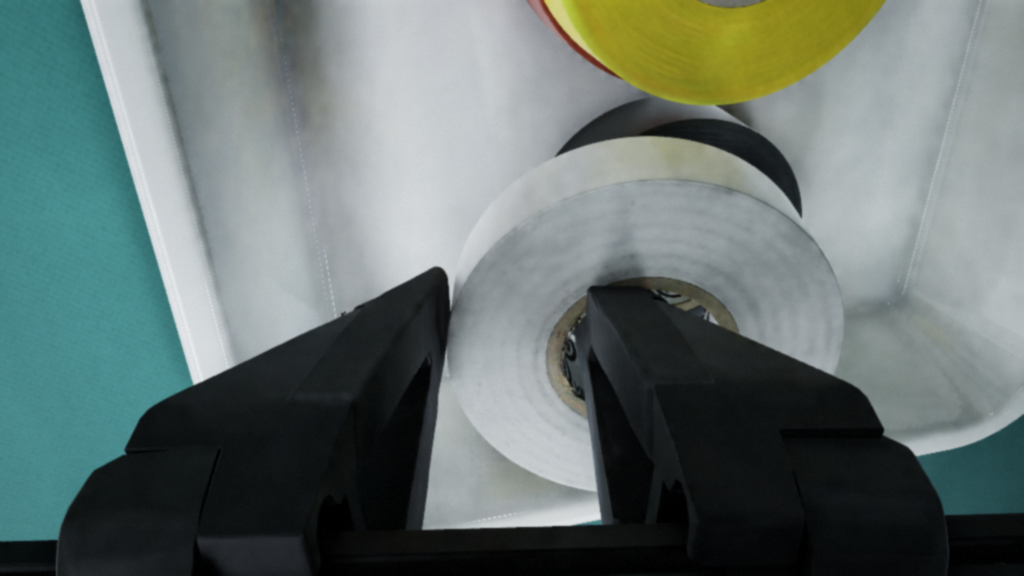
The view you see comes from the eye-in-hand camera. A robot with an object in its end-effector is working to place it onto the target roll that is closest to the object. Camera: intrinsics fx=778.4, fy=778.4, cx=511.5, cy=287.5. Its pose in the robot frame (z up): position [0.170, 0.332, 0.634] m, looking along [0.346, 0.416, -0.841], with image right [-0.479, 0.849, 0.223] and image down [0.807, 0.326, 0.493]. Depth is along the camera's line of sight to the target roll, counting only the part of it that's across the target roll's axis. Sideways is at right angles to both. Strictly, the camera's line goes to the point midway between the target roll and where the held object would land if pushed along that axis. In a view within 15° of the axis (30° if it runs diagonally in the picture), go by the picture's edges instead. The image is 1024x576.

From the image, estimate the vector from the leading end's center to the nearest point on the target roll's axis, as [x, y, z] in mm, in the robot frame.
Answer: [-8.4, 19.7, 0.0]
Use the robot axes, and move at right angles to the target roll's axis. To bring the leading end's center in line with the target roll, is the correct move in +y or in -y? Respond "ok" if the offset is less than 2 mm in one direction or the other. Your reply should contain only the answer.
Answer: +y
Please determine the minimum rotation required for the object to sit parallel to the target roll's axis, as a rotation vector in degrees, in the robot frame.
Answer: [-10, -9, 0]
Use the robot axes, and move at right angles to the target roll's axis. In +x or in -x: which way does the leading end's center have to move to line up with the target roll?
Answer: -x
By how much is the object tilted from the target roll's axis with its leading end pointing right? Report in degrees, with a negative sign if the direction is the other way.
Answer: 12
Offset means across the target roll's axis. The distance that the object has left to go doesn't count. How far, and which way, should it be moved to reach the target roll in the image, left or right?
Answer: 15.5 mm right
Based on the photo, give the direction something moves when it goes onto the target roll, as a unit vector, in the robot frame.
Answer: [0.00, 0.00, -1.00]
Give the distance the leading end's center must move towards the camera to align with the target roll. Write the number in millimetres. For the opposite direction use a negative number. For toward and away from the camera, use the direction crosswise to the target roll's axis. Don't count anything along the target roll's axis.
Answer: -14.8
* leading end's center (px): [631, 303]
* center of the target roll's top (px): [677, 251]
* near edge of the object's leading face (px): [527, 171]
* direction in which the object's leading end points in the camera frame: [0.01, -0.55, 0.84]
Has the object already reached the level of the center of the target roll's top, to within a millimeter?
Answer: no
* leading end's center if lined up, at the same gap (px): [721, 301]
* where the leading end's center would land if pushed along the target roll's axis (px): [596, 252]
